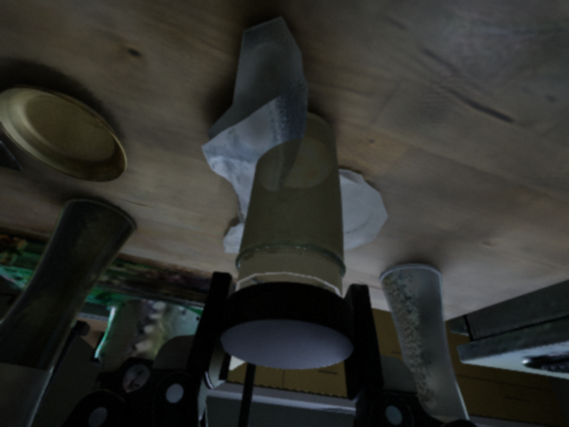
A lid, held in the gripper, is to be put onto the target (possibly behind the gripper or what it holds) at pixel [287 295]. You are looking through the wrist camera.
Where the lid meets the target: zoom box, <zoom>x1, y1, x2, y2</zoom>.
<zoom>170, 230, 360, 420</zoom>
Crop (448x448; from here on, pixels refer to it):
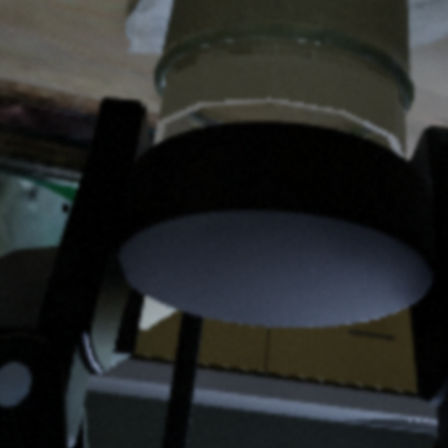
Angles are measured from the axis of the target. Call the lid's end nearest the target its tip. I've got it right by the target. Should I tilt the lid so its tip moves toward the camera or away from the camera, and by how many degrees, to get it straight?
Tip toward the camera, 8°
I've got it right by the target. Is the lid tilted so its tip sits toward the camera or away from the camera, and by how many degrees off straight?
Tip away from the camera, 8°
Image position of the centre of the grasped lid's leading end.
x=277, y=197
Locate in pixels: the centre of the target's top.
x=277, y=154
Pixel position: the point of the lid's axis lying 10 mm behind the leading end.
x=273, y=257
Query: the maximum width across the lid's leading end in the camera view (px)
303 px
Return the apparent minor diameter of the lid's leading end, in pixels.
138 px
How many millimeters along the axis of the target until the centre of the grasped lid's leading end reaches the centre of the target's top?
7.5 mm
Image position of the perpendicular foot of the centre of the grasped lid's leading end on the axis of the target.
x=274, y=196
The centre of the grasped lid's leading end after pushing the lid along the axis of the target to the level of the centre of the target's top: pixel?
x=280, y=155
